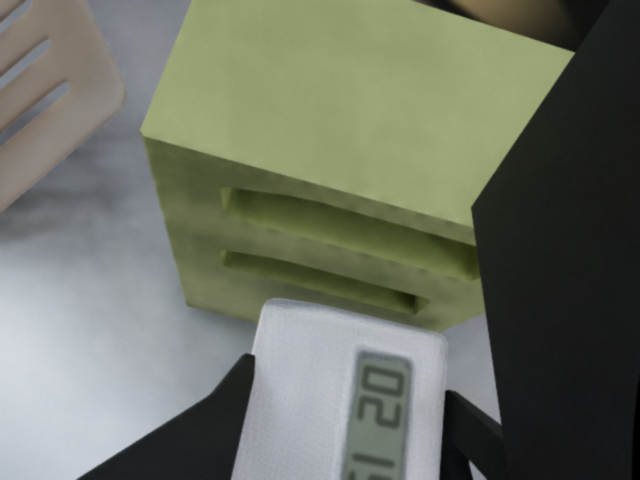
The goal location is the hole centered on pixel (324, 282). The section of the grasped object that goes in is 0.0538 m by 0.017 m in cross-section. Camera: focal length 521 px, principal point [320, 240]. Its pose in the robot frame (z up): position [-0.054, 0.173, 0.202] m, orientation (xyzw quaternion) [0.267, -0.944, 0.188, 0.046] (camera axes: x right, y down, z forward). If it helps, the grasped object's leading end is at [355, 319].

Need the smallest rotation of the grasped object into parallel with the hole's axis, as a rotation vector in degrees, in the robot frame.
[-4, -1, -1]
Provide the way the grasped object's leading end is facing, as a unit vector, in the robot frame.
[0.32, -0.94, -0.08]
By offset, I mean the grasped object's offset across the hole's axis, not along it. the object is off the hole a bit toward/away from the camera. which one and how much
away, 18 mm
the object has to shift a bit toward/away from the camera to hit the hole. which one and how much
toward, 18 mm
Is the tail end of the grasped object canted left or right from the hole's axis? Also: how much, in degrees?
2° right
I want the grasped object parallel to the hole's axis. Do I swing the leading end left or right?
Right
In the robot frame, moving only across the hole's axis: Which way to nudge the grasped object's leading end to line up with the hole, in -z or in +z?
+z
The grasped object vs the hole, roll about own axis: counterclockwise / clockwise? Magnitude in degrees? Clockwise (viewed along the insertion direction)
0°
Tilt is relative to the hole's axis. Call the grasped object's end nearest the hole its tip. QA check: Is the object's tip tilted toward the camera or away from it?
The tip is tilted 4° away from the camera.
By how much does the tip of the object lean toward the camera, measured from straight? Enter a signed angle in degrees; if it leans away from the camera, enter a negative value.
-4°
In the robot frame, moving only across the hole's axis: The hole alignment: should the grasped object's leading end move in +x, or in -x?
+x
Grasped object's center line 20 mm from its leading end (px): [345, 390]
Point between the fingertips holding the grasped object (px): [344, 391]
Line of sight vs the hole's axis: 73°
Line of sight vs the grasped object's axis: 72°
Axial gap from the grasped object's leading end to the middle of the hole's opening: 3 mm
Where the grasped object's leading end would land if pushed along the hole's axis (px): [357, 308]
